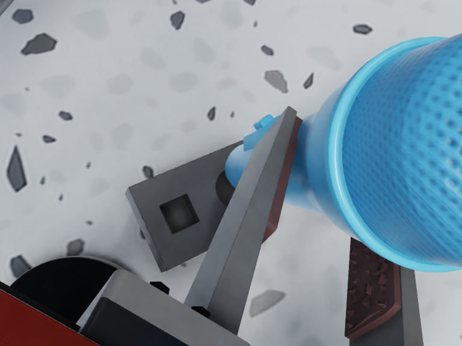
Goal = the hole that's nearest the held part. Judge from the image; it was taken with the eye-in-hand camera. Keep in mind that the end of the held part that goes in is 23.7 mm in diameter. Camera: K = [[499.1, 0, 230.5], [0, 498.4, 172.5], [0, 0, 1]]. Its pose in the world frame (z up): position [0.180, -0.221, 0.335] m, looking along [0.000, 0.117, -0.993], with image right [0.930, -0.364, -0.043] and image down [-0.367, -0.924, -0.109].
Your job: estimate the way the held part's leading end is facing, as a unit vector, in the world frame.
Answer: [-0.18, 0.17, -0.97]
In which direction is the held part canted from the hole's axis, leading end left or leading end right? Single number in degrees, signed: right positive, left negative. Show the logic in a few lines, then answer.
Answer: Leading end at (242, 168)
50 mm back along its center line: (262, 167)
If it were straight, that would be at (273, 145)
The difference has a component of 9.7 px left
At about 1.8 px/mm, that's 9.7 / 1.8 = 5.4 mm
Its rear end leans asin(5.4 / 50) = 6° that way, so its leading end points right
=> 6
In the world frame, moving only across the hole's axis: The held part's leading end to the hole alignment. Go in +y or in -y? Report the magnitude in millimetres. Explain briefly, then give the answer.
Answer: Move right ≈ -2.8 mm, along [0.86, -0.38, -0.34]
Move down in the image ≈ 11.2 mm, along [-0.36, -0.92, 0.14]
y: -2.8 × -0.38 + 11.2 × -0.92 = -9.2 mm
=> -y, 9.2 mm
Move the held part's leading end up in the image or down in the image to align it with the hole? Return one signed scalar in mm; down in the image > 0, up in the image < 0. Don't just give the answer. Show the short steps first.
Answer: Leading end at (242, 168), hole at (235, 188)
Gap along the axis ≈ 4.6 mm
Pushed straight in, it lands at (240, 170)
Its miss has a component of 17.6 px up in the image
Scale that way ≈ 1.57 px/mm
Offset = 17.6 / 1.57 = 11.2 mm
=> 11.2
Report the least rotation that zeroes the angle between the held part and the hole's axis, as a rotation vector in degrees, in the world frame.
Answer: [-9, 11, 4]
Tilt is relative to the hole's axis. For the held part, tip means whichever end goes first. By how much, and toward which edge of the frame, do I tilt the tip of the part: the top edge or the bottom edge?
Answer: 13° toward the bottom edge
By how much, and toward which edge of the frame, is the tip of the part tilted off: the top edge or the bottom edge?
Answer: 13° toward the top edge
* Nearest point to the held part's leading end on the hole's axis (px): (238, 186)
